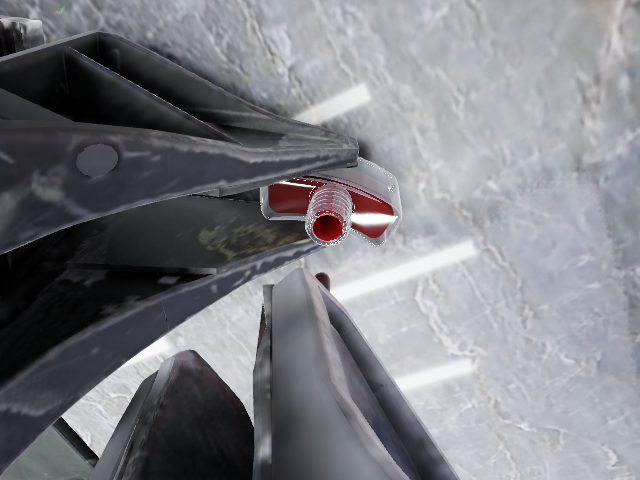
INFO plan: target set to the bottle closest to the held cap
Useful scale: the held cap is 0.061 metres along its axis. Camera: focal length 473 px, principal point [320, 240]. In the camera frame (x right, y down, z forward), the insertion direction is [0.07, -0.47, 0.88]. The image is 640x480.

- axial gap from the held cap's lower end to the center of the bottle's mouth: 20.5 mm

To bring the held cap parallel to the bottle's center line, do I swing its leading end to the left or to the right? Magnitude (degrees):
Hard to tell from this view: probably between 18° left and 16° right. A closer look or another angle would help.
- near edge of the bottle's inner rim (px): [329, 215]

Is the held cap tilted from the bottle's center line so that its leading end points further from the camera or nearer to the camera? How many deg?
Can't tell exactly from this view: somewhere between 25° nearer and 9° further. A closer look or another angle would help.
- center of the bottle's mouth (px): [327, 228]
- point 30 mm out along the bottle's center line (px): [318, 295]
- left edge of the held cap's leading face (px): [312, 277]
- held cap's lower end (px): [321, 278]

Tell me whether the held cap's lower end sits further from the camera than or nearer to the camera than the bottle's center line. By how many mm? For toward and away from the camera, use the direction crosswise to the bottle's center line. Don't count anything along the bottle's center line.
1.9 mm further
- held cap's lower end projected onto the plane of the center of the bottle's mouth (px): [327, 235]
